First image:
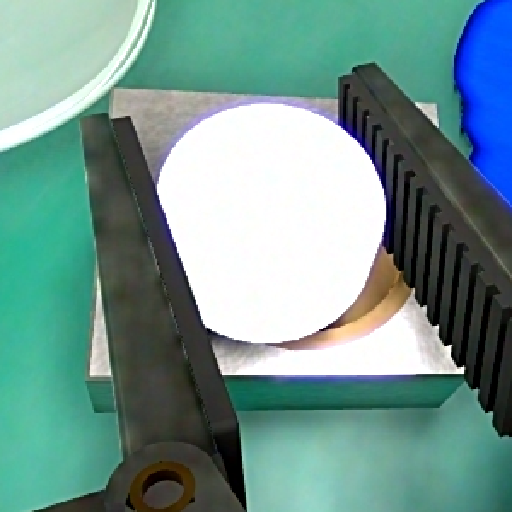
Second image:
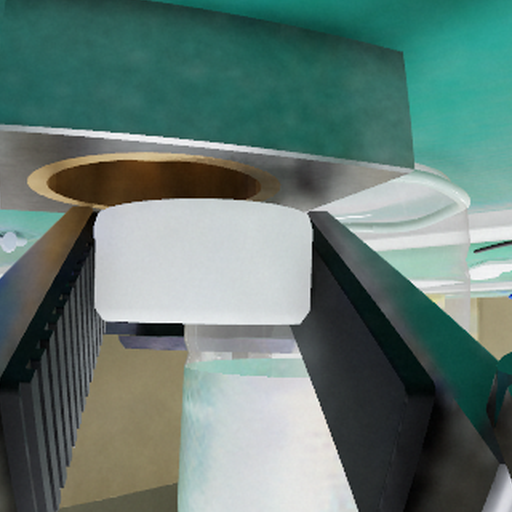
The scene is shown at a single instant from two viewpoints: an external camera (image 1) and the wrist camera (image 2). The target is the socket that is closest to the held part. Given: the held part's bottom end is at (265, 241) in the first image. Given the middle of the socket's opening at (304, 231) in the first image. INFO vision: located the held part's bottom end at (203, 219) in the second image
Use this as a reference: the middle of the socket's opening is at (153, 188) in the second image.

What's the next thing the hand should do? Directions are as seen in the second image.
Move the held part 8.4 mm left and 2.6 mm to the far side. Then push it straight in.
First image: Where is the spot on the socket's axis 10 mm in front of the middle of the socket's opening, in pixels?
(311, 205)
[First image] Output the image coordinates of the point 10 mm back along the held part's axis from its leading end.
(270, 215)
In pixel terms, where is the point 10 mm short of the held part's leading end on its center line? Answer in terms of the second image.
(202, 279)
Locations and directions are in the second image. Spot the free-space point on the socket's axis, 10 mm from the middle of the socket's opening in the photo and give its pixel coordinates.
(152, 246)
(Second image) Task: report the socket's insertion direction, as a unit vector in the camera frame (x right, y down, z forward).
[0.02, -0.99, 0.12]
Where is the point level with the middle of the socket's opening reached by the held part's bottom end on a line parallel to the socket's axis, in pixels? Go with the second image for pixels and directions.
(203, 186)
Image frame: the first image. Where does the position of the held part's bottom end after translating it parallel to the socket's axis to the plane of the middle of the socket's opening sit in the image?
(262, 255)
